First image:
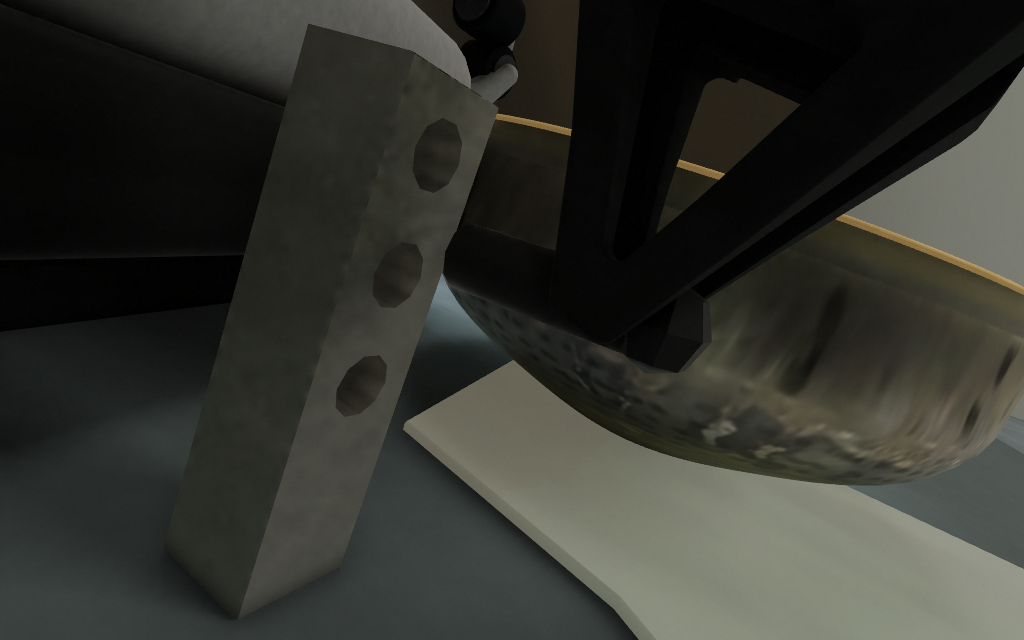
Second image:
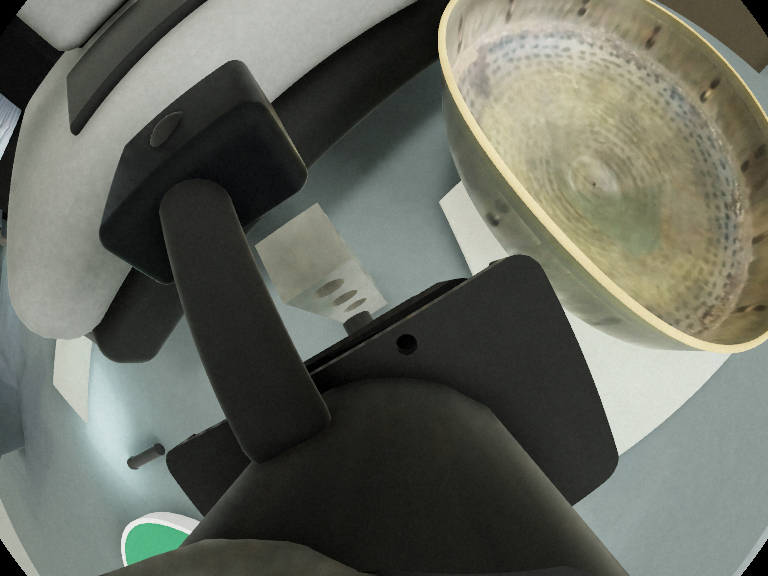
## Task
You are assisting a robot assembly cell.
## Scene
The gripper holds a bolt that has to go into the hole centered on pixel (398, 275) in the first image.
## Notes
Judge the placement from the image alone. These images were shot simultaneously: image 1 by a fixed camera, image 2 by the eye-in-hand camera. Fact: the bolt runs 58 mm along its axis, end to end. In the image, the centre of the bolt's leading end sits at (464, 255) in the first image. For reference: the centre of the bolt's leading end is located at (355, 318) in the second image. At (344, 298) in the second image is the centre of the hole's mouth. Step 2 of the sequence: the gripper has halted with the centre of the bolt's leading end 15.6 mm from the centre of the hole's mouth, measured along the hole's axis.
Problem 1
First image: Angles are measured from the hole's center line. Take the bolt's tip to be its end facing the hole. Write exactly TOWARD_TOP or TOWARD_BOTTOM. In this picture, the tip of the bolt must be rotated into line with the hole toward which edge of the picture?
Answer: TOWARD_TOP
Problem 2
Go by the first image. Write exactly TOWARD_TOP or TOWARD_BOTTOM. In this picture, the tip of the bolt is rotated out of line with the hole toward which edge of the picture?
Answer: TOWARD_BOTTOM
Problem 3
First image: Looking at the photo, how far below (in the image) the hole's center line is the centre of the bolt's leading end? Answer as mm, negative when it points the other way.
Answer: -11.1
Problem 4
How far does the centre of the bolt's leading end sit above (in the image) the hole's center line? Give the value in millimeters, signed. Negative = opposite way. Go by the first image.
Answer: 11.1
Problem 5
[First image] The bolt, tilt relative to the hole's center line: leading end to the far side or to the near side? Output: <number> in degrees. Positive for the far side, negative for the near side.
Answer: 1.2
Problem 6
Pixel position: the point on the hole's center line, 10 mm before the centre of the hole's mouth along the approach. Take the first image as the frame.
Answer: (429, 290)
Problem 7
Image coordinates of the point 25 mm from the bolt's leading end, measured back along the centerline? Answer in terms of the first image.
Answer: (556, 288)
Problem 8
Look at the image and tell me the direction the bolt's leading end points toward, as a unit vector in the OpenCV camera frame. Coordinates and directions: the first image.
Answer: [-0.83, -0.33, 0.45]
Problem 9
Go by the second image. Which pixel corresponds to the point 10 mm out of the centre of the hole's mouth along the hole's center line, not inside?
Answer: (353, 313)
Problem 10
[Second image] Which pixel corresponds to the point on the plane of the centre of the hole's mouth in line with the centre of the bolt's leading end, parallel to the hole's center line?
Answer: (340, 294)
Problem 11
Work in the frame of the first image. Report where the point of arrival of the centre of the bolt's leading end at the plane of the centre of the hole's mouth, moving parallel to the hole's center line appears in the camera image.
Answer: (415, 233)
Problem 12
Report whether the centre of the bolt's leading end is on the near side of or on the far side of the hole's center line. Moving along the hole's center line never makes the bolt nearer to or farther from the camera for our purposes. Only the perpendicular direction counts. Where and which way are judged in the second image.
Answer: near side
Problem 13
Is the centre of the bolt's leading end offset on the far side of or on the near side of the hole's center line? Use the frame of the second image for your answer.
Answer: near side
